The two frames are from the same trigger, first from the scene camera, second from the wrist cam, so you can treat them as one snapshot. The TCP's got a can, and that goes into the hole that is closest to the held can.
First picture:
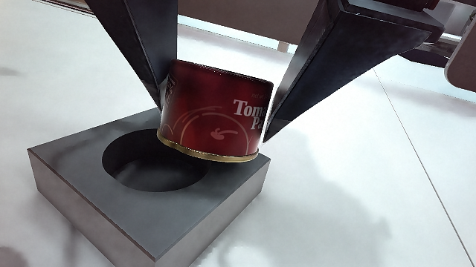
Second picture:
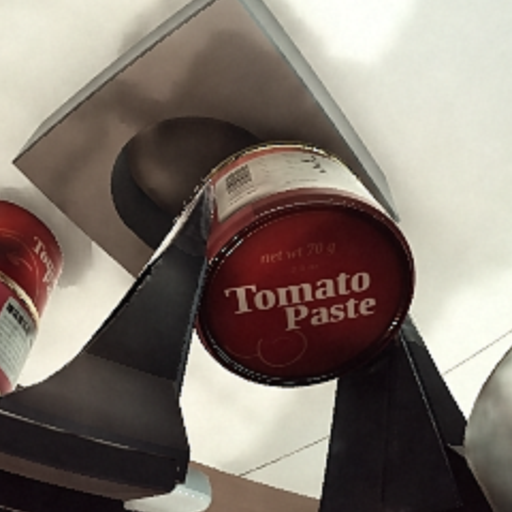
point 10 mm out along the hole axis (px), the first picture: [160, 139]
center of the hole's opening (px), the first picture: [159, 155]
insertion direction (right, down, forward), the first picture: [-0.19, 0.85, 0.50]
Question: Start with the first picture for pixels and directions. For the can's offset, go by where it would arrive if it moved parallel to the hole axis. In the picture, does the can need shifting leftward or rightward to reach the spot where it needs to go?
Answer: It needs shifting leftward.
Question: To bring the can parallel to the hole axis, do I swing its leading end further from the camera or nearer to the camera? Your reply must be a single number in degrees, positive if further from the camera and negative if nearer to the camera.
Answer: 15.6
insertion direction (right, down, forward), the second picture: [0.03, -0.55, 0.83]
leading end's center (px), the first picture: [208, 142]
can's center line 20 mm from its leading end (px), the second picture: [292, 264]
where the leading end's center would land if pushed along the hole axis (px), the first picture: [206, 157]
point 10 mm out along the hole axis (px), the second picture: [194, 218]
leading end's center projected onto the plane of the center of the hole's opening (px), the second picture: [279, 210]
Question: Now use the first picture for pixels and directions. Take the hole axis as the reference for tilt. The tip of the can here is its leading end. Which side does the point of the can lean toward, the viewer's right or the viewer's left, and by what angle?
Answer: The viewer's left, 4.6°
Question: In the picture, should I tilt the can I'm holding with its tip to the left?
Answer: No
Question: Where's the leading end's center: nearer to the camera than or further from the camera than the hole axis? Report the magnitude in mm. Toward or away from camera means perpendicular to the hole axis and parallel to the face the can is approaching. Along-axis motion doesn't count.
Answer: 2 mm further
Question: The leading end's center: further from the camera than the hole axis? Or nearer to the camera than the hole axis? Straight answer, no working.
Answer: further
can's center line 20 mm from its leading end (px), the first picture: [216, 106]
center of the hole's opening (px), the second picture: [198, 198]
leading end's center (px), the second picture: [279, 230]
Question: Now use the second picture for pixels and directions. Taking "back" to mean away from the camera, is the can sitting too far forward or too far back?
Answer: too far back
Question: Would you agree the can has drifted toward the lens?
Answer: No
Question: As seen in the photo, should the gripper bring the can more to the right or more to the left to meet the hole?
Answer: It should bring it more to the left.
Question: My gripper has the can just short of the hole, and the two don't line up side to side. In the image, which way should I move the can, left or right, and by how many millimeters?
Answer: Left, 25 mm
